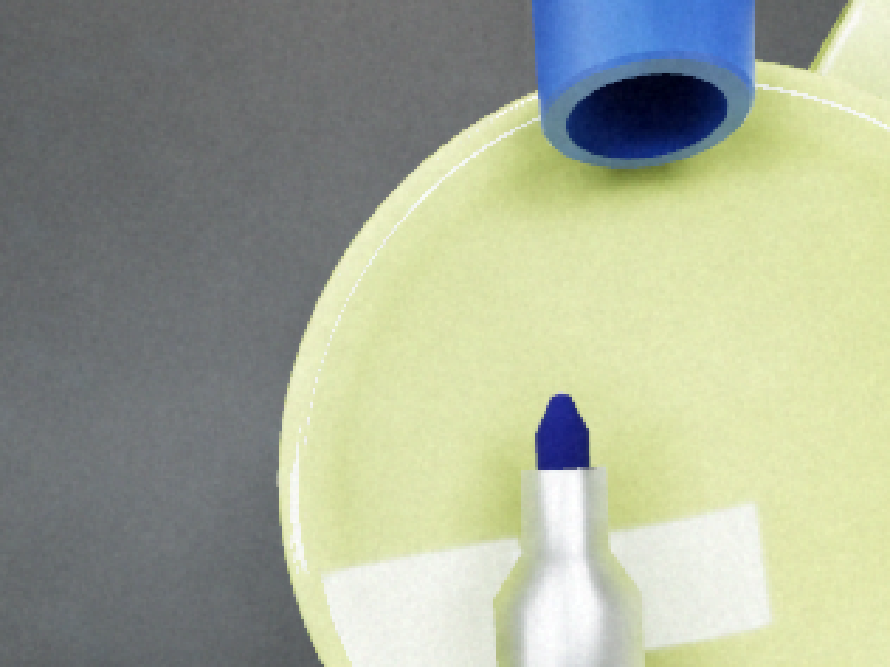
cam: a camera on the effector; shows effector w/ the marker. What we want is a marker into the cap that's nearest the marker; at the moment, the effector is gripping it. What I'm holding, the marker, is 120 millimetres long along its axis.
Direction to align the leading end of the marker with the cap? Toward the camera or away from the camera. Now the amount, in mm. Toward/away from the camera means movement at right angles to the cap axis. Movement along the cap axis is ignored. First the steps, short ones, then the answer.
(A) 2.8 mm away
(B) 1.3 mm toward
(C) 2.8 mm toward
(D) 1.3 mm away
Leading end at (560, 391), cap at (645, 120)
Gap along the axis ≈ 21.9 mm
Pushed straight in, it lands at (546, 112)
Its miss has a component of 18.3 px toward the camera
Scale that way ≈ 6.5 px/mm
Offset = 18.3 / 6.5 = 2.8 mm
Answer: A
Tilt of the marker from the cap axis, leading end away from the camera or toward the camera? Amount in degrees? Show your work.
If it were straight, the marker would be seen about 82° from end-on
It's seen about 86° from end-on
Its rear end leans 86 - 82 = 4° away from the camera, so its leading end points toward the camera
Answer: Toward, 4 deg
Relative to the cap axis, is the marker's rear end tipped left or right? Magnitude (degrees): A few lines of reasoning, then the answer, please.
Leading end at (560, 391)
20 mm back along its center line: (568, 626)
If it were straight, that would be at (572, 629)
The difference has a component of 4.9 px left
At about 11.53 px/mm, that's 4.9 / 11.53 = 0.4 mm
Its rear end leans asin(0.4 / 20) = 1° that way, so its leading end points right
Answer: Left, 1 deg
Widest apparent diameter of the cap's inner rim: 163 px
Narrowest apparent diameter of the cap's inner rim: 82 px
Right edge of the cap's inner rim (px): (727, 112)
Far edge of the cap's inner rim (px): (642, 158)
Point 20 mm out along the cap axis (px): (655, 367)
